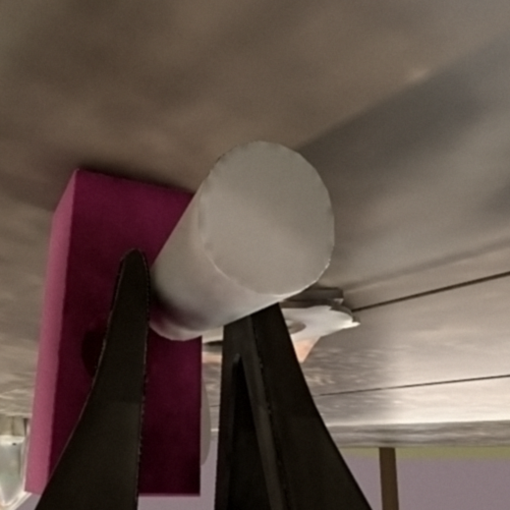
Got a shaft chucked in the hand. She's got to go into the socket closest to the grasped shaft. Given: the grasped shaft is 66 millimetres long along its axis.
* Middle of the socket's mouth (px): x=121, y=348
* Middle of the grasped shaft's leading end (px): x=178, y=299
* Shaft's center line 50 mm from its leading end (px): x=243, y=247
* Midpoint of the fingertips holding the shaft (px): x=191, y=264
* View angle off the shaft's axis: 15°
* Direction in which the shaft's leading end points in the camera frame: [-0.23, 0.20, 0.95]
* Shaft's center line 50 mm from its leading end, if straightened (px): x=292, y=220
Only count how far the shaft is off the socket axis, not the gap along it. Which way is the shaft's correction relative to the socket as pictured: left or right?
Left
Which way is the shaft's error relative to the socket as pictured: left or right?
Right
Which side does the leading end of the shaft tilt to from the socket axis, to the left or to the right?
Right
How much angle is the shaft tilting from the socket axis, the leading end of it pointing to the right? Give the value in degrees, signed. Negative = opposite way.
10
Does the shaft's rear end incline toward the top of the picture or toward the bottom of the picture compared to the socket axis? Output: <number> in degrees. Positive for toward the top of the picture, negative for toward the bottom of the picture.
-6
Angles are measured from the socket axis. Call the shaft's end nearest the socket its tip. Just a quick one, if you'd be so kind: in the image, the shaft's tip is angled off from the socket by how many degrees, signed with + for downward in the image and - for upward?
-6°
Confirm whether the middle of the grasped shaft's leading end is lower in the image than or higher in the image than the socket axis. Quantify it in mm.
Higher, 9.3 mm
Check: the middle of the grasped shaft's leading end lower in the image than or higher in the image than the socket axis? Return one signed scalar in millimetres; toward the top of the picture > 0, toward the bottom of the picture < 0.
9.3
